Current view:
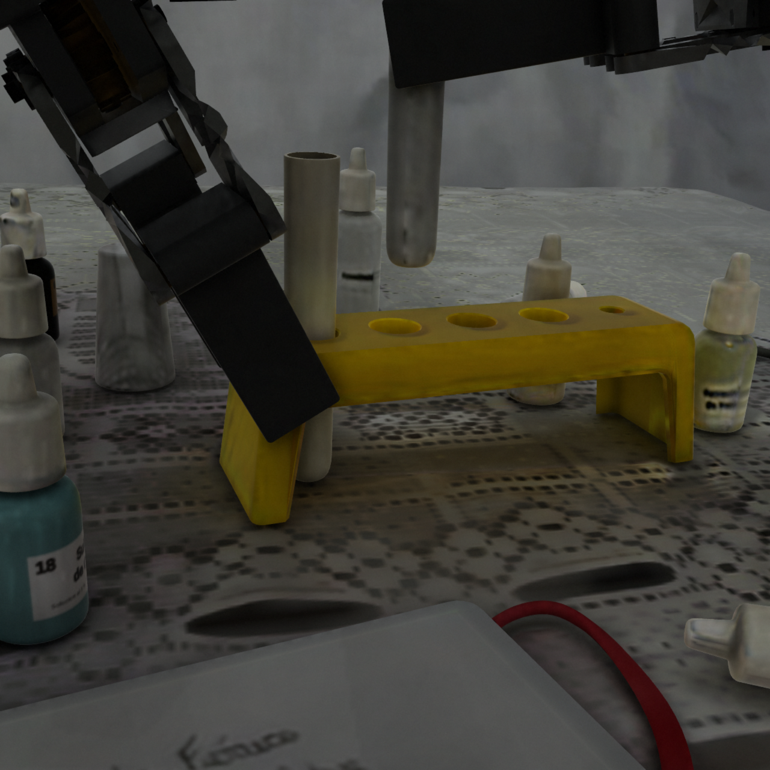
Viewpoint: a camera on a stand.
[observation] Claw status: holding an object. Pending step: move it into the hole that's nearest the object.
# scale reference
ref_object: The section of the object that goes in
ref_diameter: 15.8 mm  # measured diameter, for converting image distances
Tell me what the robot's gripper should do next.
Shift the object 4 mm left and 6 mm toward the camera. Then slide it straight in.
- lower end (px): [410, 264]
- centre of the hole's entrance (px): [395, 325]
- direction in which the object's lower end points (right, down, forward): [-0.02, 0.94, 0.35]
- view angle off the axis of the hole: 73°
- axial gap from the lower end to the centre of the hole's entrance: 18 mm
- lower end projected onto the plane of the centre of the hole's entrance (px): [407, 320]
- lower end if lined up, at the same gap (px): [398, 268]
